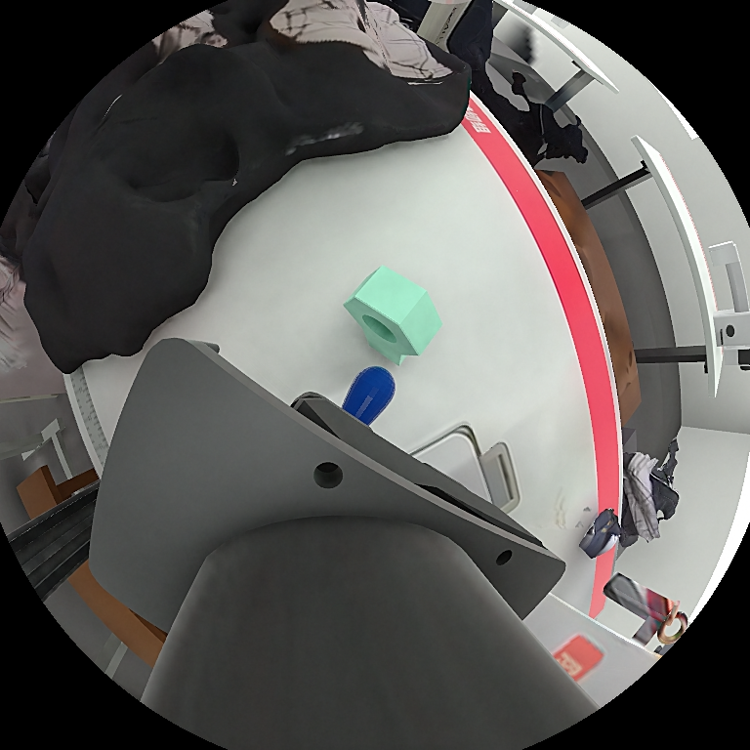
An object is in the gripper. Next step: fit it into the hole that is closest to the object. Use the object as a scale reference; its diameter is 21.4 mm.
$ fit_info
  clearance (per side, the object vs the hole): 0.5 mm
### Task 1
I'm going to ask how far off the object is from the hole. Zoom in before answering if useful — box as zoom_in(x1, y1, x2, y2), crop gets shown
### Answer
zoom_in(320, 300, 460, 440)
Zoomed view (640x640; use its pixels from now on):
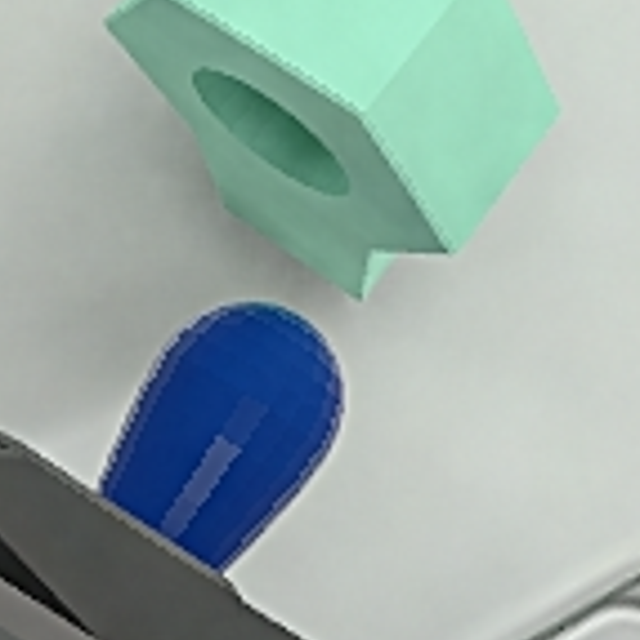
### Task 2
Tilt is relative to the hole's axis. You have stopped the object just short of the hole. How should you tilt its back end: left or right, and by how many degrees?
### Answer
Left, 5°
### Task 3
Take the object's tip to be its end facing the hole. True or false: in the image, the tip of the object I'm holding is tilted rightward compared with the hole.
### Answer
False
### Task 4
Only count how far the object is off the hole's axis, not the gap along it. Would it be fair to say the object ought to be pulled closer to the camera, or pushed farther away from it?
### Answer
pushed
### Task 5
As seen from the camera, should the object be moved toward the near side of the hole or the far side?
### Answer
far
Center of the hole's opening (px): (270, 133)
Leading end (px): (299, 317)
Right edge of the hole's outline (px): (348, 194)
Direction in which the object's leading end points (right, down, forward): [0.54, -0.83, 0.14]
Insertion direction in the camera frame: [0.60, -0.79, 0.13]
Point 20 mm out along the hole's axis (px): (162, 269)
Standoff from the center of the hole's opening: 15 mm
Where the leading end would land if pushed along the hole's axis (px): (382, 209)
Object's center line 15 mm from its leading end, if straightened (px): (215, 426)
